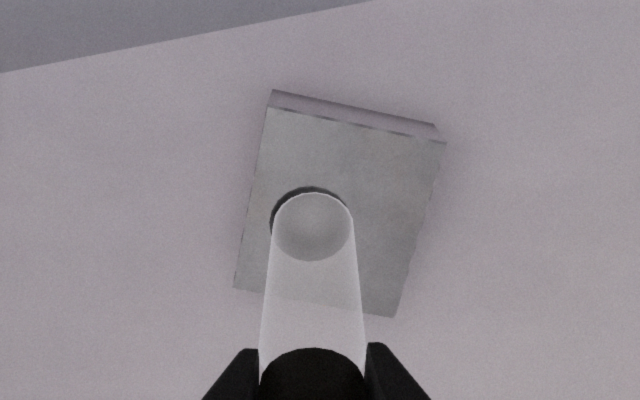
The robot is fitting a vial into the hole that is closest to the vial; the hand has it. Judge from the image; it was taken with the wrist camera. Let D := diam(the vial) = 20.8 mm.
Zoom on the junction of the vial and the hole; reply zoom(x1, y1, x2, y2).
zoom(90, 20, 470, 400)
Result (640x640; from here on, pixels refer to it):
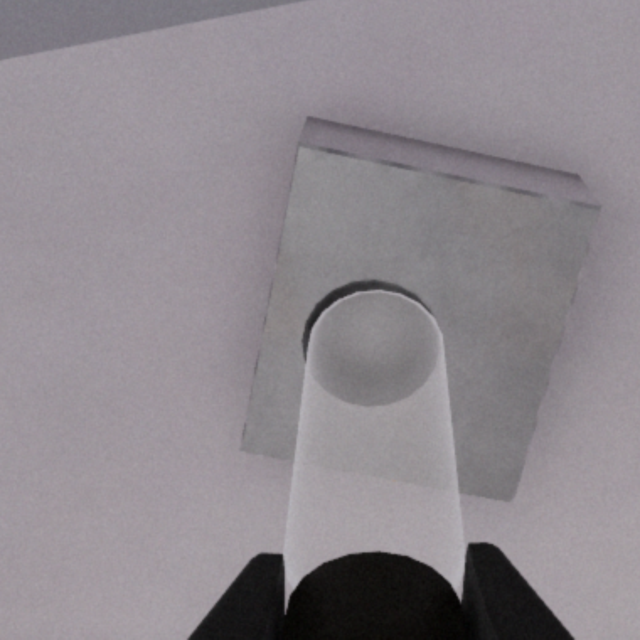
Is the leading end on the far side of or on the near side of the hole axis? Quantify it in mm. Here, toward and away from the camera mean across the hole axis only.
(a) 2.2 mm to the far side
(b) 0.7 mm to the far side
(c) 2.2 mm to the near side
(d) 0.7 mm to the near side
d
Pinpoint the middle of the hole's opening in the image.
[371, 344]
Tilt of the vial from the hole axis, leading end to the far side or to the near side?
Near side
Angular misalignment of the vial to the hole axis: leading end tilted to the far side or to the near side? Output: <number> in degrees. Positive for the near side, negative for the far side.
8
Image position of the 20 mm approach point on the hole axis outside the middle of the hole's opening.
[369, 400]
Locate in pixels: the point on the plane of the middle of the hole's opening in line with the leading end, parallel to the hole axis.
[376, 340]
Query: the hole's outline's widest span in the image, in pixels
138
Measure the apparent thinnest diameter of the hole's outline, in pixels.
126
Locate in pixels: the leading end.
[376, 345]
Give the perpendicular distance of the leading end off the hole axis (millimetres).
1.1
